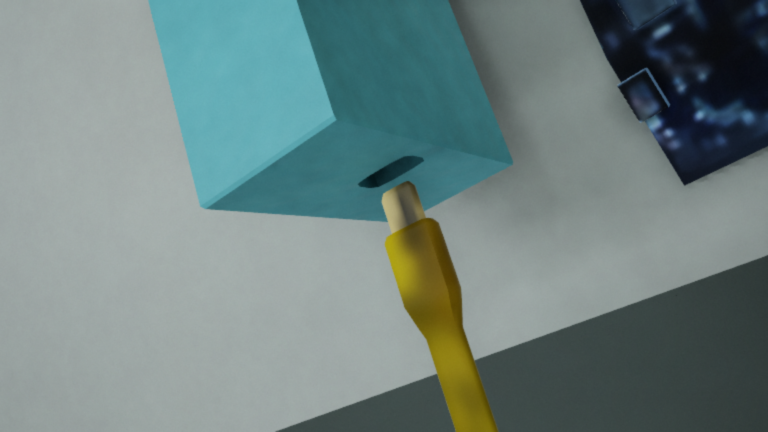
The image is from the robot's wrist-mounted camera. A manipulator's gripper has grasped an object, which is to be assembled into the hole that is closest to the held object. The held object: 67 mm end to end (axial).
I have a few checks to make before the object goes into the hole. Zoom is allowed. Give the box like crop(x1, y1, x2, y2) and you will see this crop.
crop(190, 10, 570, 390)
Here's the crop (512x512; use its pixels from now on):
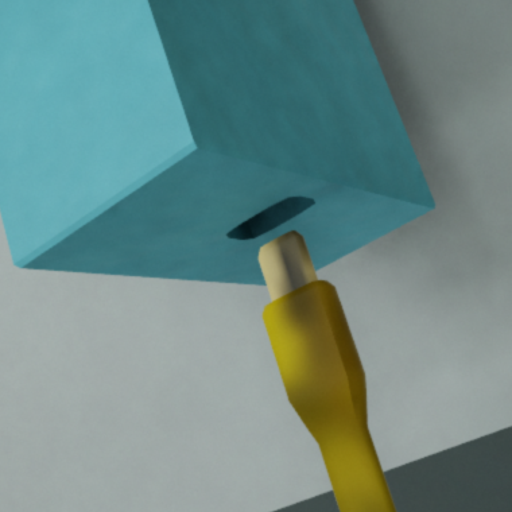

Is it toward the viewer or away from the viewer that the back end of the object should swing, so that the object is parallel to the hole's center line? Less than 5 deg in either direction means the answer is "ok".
ok

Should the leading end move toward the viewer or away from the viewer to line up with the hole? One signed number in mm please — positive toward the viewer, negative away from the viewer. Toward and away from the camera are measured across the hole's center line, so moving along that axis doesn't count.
-5

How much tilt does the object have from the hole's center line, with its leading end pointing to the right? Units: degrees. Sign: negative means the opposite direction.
1
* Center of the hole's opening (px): (270, 218)
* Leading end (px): (278, 240)
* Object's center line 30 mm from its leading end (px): (360, 488)
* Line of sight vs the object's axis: 72 deg
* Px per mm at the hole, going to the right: 8.0
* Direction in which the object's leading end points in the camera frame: [-0.29, -0.91, 0.28]
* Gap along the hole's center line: 4 mm
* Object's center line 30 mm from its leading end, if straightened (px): (363, 487)
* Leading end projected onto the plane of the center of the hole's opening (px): (266, 206)
